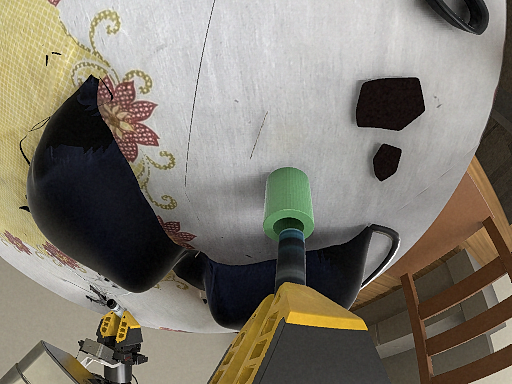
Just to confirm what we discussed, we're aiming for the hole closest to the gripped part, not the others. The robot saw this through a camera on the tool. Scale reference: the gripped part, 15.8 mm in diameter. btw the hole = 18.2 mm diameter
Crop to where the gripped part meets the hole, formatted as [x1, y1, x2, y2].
[240, 190, 350, 300]
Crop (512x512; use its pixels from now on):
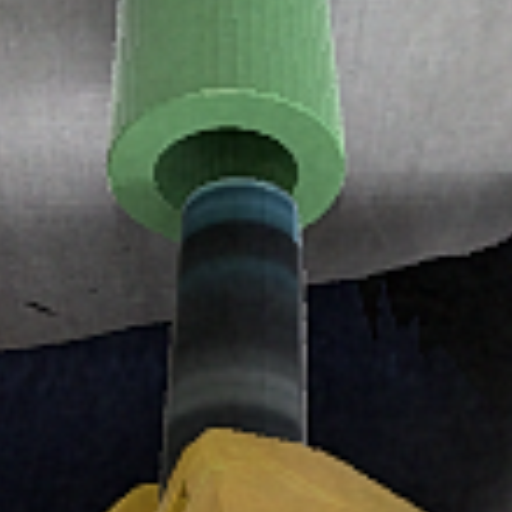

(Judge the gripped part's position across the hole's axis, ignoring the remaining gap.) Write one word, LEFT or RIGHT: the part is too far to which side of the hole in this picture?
RIGHT

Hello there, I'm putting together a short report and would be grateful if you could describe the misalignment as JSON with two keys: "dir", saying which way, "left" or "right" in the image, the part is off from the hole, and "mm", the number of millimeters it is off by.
{"dir": "right", "mm": 1.7}

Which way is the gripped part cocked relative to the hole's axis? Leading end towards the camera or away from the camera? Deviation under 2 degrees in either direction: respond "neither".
neither

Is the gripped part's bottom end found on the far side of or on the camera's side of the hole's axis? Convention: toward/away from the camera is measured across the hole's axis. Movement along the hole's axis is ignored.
Far side

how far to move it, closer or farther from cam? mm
closer, 5.0 mm

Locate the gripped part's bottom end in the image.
[240, 214]

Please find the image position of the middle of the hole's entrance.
[226, 176]

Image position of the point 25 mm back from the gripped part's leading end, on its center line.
[237, 386]

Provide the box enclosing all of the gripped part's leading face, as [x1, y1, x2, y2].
[182, 177, 299, 249]

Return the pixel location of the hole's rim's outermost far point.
[227, 221]

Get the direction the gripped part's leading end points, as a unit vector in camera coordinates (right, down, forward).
[0.10, -0.67, 0.73]

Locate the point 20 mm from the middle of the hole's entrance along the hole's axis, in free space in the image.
[227, 309]

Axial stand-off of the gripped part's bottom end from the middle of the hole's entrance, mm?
2.2 mm

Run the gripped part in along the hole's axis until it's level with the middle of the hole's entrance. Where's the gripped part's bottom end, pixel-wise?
[240, 201]
